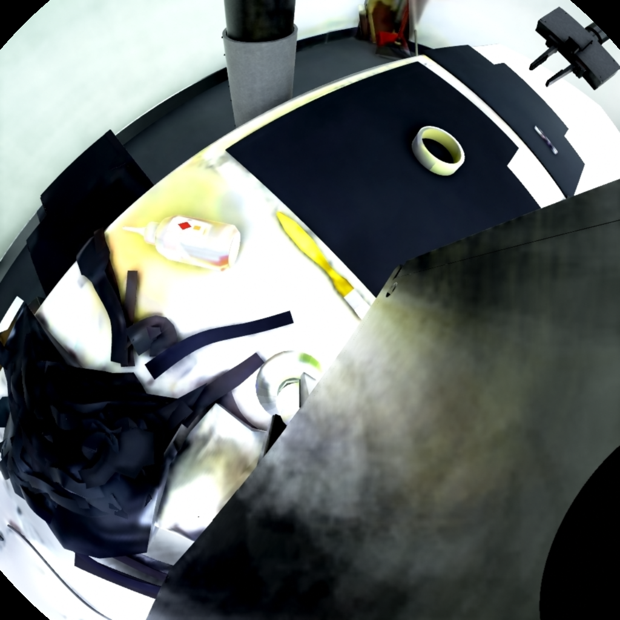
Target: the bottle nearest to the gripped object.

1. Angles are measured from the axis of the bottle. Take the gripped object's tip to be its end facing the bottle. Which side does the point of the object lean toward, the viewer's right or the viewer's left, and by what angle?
The viewer's left, 11°
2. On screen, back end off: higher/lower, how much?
Lower, 20°
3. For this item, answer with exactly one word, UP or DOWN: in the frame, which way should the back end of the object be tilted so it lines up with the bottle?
UP
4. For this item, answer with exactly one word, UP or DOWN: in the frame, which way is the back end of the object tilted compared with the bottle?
DOWN
